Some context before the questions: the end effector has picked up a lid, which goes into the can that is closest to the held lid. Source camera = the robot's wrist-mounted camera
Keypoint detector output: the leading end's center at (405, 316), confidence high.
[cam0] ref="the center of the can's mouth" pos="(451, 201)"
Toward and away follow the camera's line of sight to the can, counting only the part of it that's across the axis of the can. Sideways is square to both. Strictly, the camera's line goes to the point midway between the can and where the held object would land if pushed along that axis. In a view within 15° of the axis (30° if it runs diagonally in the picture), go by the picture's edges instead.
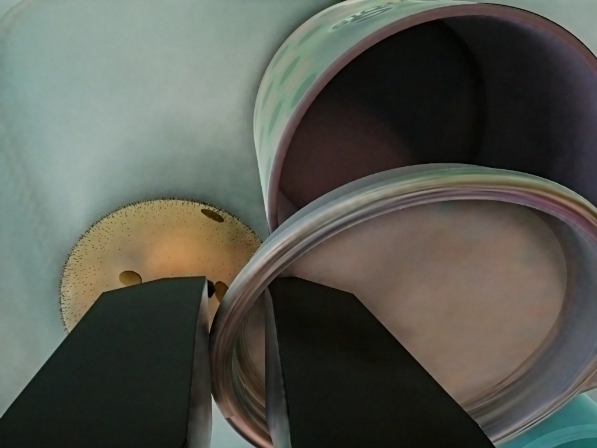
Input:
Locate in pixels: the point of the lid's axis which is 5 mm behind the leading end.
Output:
(414, 339)

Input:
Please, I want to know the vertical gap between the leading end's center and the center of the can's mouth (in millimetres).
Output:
8.8

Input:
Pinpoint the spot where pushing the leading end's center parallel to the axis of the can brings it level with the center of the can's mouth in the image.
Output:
(391, 289)

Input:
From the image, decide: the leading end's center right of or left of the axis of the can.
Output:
Left

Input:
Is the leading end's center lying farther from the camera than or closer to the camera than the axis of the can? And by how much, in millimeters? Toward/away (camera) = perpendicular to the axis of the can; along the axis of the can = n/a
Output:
7.8 mm farther

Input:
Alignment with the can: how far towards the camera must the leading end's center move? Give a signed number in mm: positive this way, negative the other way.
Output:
7.8

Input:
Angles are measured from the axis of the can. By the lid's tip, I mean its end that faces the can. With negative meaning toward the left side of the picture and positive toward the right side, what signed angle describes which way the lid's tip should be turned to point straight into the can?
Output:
-7°

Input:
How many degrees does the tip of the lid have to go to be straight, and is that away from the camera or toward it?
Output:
10°, away from the camera

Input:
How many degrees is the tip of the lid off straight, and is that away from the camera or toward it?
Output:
10°, toward the camera
